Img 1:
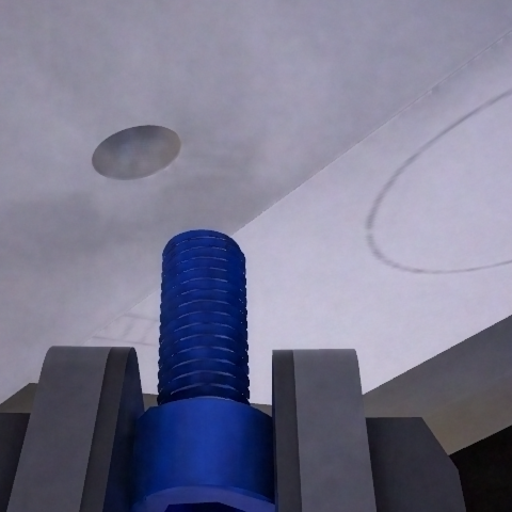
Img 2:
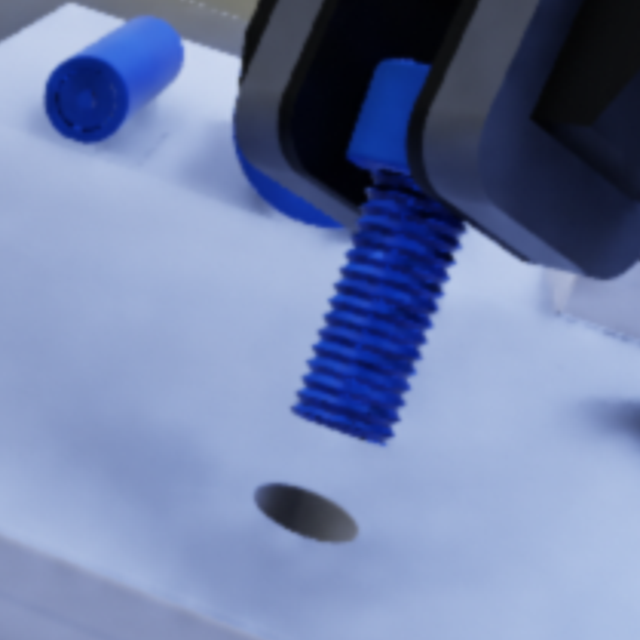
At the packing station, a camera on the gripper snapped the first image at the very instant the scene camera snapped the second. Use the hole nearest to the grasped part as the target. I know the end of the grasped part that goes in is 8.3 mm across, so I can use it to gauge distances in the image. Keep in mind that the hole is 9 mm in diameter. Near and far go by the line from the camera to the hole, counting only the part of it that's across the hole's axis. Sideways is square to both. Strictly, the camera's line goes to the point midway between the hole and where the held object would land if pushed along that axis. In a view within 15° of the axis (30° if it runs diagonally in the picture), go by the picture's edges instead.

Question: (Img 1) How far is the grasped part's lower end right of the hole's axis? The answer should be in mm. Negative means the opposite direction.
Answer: 4
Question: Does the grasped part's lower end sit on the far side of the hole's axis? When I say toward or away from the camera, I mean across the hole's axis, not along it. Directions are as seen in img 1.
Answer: yes
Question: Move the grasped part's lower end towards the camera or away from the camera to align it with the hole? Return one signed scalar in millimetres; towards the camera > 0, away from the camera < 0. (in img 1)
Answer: 5
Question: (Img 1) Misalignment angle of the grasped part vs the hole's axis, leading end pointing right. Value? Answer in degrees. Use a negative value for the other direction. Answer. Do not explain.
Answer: 12
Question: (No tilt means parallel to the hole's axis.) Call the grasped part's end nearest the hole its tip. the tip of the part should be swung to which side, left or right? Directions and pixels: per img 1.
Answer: left
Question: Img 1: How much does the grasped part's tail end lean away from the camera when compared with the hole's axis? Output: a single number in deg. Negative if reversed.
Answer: -14
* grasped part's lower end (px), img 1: [203, 255]
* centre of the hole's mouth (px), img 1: [137, 154]
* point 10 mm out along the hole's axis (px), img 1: [159, 239]
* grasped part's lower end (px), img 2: [339, 429]
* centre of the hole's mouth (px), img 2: [305, 511]
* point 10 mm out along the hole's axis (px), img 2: [346, 408]
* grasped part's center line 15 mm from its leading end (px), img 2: [404, 248]
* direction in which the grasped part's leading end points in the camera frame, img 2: [-0.32, 0.94, 0.07]
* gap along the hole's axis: 10 mm
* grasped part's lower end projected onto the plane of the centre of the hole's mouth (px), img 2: [294, 541]
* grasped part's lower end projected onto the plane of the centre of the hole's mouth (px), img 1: [179, 170]
